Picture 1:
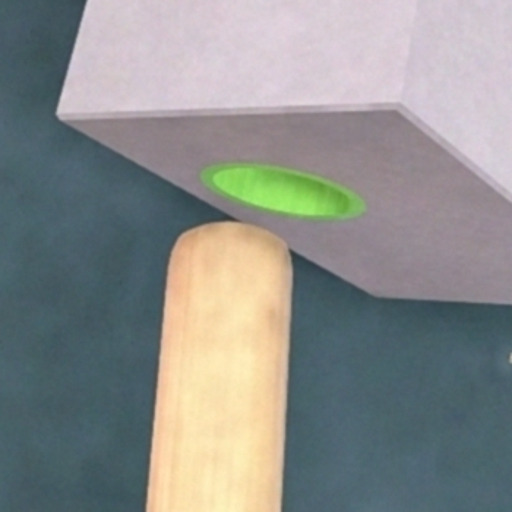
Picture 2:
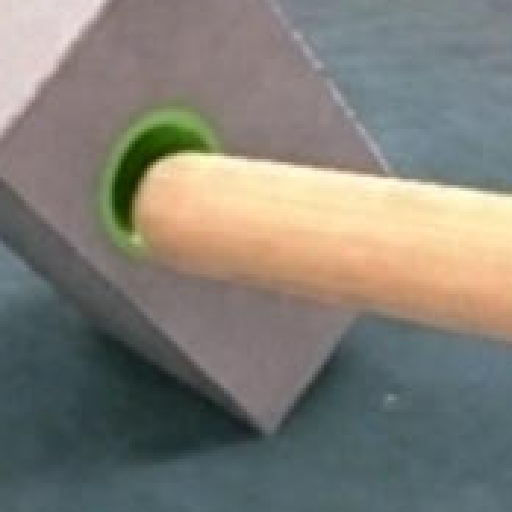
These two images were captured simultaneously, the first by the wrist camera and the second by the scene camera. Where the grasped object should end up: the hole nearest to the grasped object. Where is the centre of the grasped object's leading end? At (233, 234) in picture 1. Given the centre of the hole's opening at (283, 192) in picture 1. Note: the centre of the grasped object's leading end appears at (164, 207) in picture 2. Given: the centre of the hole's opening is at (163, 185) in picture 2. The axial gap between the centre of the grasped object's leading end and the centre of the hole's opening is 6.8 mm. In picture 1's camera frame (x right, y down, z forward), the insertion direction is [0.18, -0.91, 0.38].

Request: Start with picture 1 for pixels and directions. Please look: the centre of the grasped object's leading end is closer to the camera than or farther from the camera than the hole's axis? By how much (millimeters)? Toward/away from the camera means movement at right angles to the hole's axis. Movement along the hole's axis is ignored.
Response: closer, 0.2 mm
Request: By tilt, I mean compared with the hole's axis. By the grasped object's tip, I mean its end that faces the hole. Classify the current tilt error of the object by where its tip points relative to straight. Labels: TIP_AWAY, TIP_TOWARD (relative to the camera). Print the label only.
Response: TIP_AWAY
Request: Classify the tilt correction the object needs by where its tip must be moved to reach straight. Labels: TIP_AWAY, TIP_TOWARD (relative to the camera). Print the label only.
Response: TIP_TOWARD
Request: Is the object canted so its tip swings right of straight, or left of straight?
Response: Left
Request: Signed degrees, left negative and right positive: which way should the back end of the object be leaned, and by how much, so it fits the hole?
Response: -7°
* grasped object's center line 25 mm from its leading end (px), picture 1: (217, 434)
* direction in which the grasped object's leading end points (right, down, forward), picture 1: [0.03, -0.86, 0.50]
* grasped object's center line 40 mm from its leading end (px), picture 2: (405, 246)
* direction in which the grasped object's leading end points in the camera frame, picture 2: [-0.62, -0.15, 0.77]
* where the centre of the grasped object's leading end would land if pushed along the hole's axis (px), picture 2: (134, 193)
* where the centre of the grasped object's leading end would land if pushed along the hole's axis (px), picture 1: (244, 184)
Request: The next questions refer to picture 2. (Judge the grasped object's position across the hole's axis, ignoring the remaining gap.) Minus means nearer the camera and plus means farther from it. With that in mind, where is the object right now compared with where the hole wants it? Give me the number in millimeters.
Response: -4.3 mm
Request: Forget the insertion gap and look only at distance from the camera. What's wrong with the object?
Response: Too close to the camera.
